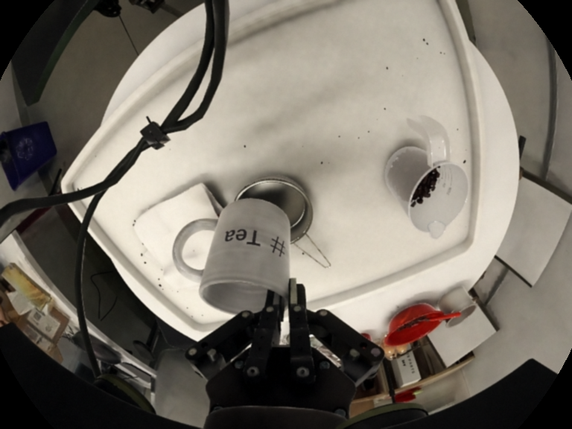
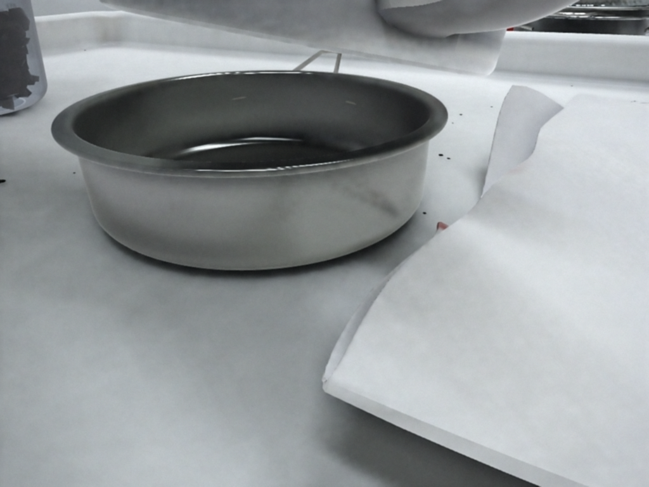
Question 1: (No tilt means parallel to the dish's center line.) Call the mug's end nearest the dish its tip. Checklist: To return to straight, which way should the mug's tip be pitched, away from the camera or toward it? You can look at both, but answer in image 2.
The tip should be pitched 6° away from the camera.
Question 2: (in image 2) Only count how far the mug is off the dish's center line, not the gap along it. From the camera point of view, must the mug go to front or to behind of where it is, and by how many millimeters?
To behind, 16 mm
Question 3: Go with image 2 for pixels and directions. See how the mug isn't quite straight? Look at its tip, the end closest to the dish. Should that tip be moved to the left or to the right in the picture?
Right
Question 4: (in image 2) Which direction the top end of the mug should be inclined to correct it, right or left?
It should be inclined to the left.
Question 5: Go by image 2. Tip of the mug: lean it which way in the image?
Right
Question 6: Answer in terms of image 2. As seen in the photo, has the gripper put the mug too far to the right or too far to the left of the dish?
It has put it too far to the right.
